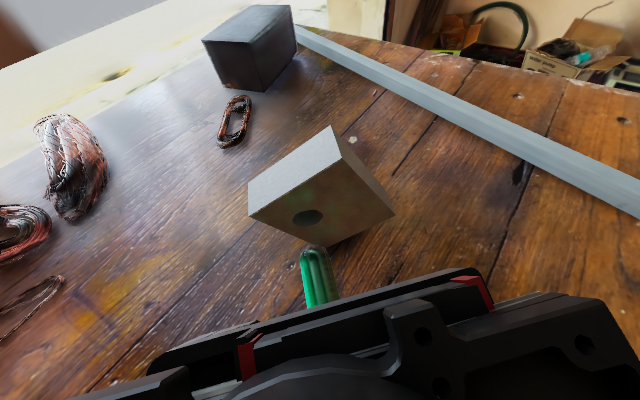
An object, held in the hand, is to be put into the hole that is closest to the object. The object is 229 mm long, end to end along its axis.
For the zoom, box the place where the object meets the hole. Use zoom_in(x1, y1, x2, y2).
zoom_in(230, 180, 370, 320)
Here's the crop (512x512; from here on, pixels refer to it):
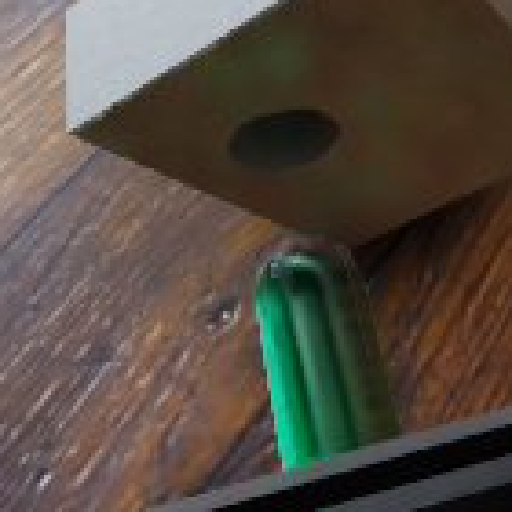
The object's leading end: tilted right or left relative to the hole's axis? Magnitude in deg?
Left, 1 degree
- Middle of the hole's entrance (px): (284, 140)
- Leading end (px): (301, 247)
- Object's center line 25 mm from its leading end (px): (330, 391)
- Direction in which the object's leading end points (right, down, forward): [-0.21, -0.79, 0.58]
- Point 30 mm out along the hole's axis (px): (312, 290)
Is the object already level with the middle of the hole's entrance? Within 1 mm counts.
No
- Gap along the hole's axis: 21.8 mm
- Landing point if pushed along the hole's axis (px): (281, 142)
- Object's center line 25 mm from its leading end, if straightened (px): (327, 393)
